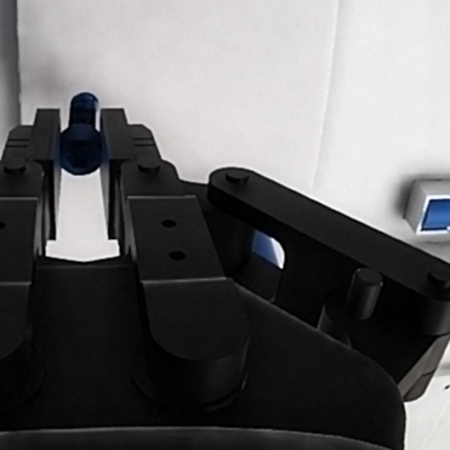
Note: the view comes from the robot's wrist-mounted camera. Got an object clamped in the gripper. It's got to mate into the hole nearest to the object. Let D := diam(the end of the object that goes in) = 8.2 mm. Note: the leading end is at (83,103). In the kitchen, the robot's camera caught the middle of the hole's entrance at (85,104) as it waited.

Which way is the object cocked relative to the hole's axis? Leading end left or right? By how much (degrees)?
left, 9°

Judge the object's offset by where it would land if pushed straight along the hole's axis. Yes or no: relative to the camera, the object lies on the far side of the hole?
No

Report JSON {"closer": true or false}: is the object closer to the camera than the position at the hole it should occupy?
{"closer": true}

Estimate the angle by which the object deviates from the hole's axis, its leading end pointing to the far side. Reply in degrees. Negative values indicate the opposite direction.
-10

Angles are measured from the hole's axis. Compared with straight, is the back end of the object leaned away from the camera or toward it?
Away from the camera
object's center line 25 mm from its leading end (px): (80,151)
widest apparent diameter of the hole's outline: 27 px
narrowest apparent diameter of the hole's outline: 25 px
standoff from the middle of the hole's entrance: 11.0 mm
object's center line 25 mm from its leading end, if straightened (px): (71,134)
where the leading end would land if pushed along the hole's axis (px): (87,92)
